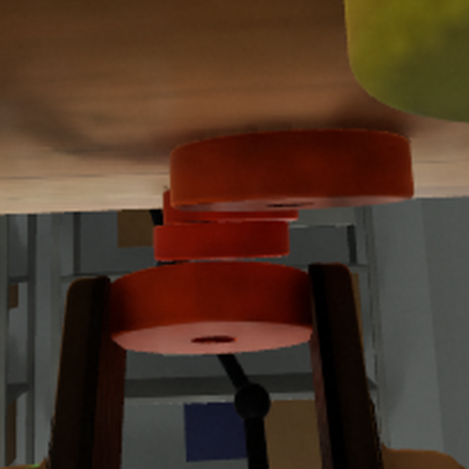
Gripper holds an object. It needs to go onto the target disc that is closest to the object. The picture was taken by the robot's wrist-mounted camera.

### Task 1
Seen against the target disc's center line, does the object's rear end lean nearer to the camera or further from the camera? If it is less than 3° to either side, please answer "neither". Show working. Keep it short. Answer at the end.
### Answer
If it were straight, the object would be seen about 93° from end-on
It's seen about 78° from end-on
Its rear end leans 93 - 78 = 15° nearer to the camera, so its leading end points further from the camera
=> Nearer
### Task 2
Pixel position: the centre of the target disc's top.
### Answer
(290, 205)
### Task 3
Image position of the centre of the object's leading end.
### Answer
(212, 285)
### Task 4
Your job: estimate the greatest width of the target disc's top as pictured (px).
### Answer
245
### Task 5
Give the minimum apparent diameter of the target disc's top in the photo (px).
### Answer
12
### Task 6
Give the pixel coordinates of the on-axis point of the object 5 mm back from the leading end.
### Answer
(213, 314)
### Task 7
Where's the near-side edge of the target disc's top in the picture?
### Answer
(298, 197)
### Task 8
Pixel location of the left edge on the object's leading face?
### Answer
(109, 290)
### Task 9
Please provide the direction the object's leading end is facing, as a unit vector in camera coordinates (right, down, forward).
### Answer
[-0.03, -0.90, 0.44]
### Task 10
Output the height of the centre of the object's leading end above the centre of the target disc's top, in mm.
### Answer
12.6
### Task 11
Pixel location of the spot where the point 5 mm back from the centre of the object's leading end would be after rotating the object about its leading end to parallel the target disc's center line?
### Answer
(213, 315)
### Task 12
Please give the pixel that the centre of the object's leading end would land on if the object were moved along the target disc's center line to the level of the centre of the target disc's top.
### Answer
(209, 212)
